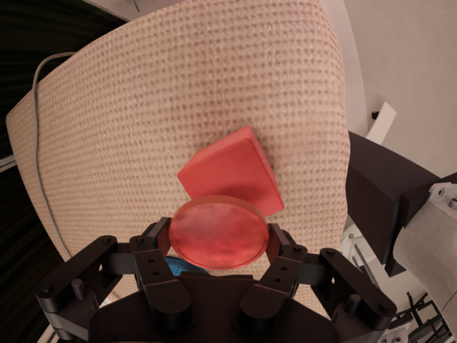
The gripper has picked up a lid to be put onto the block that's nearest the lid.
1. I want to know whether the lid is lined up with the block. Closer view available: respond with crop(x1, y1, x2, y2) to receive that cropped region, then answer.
crop(190, 60, 400, 270)
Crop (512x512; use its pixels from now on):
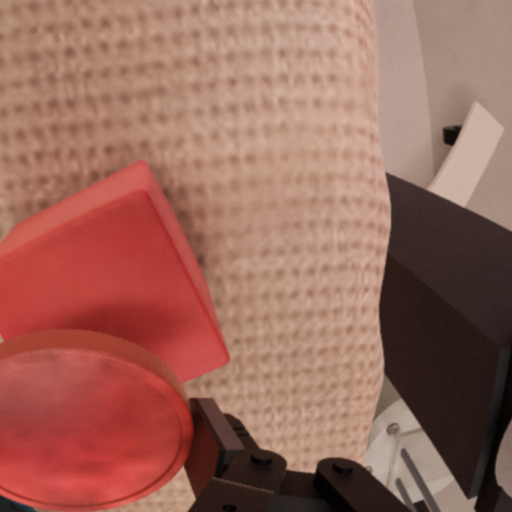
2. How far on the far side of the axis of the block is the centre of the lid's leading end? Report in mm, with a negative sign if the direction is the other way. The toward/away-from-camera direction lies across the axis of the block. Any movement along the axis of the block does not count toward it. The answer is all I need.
+15.0
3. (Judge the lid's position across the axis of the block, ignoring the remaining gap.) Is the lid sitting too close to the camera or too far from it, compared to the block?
Too far
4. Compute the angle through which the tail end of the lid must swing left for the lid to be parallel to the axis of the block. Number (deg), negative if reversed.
+6.5
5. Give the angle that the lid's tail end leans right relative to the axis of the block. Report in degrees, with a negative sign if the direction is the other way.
+6.5
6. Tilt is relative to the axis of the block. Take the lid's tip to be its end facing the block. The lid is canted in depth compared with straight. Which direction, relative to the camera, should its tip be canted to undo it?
Away from the camera
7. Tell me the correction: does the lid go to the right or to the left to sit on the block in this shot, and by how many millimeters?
To the right, 2.3 millimeters
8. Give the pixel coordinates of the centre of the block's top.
(98, 323)
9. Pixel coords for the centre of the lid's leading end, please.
(70, 424)
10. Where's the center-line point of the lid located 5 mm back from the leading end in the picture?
(69, 436)
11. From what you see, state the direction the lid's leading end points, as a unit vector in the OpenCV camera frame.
[0.01, -0.49, 0.87]
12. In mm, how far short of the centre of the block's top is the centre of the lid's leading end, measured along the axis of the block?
39.1 mm
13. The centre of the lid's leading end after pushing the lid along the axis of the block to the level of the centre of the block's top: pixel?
(85, 358)
